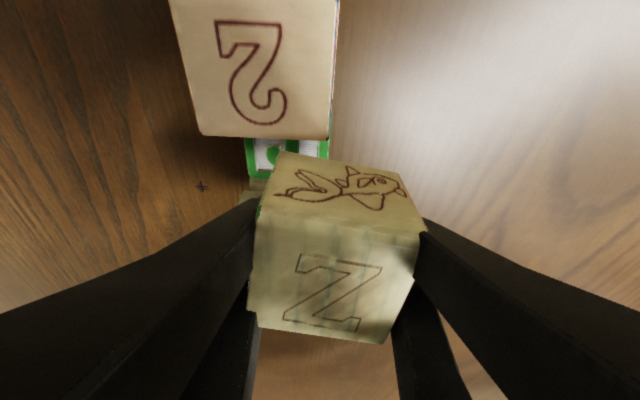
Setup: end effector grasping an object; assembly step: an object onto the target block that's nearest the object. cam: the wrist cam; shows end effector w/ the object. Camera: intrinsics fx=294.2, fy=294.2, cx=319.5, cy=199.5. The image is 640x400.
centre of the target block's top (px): (286, 146)
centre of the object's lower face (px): (327, 208)
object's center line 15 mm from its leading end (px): (328, 242)
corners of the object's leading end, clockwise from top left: (280, 147), (397, 170), (365, 258), (267, 241)
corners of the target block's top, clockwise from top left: (237, 101), (332, 106), (327, 183), (247, 179)
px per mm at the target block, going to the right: 2.9
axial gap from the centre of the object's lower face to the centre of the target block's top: 0.0306 m
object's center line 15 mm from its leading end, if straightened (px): (327, 250)
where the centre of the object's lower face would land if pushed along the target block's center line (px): (327, 152)
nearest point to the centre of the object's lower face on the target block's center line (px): (274, 201)

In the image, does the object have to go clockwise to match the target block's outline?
No.

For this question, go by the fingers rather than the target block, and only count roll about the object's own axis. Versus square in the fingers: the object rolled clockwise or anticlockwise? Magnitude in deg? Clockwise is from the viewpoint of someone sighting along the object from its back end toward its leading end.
9° clockwise

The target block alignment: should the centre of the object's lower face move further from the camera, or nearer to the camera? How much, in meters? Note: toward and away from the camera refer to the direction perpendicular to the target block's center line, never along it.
0.0004 m nearer

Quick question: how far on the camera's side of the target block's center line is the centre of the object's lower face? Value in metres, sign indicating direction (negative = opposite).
-0.0004

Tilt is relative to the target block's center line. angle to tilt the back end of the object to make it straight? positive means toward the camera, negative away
-10°

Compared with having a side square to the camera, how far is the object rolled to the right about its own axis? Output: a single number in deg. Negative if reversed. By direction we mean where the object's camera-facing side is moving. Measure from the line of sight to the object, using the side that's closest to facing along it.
13

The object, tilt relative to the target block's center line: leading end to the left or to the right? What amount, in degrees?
1° right
